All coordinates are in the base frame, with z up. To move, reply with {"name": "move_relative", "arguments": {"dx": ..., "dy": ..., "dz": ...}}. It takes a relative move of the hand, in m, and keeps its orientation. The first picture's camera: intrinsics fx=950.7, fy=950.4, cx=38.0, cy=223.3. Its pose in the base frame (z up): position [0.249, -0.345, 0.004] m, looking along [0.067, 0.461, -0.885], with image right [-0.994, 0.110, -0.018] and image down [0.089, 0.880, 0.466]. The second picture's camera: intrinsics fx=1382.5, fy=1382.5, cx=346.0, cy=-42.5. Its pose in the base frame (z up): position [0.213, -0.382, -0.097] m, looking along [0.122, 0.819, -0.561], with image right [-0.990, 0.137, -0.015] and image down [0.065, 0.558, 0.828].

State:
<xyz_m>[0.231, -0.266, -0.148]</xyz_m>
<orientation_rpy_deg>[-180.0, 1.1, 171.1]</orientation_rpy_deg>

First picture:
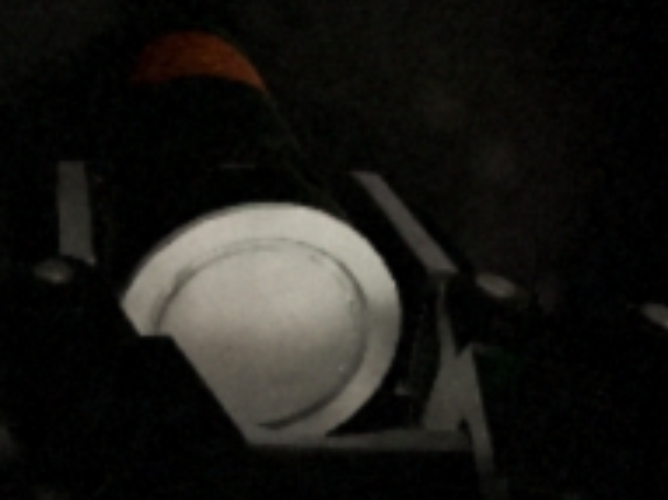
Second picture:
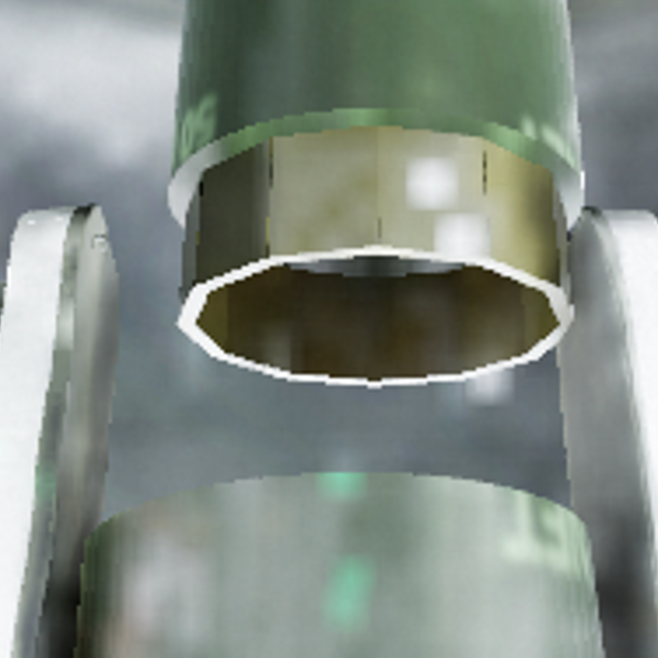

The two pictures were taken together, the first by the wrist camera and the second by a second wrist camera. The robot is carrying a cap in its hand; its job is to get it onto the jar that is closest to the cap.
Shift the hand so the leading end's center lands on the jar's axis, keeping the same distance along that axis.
{"name": "move_relative", "arguments": {"dx": -0.002, "dy": 0.007, "dz": 0.000}}
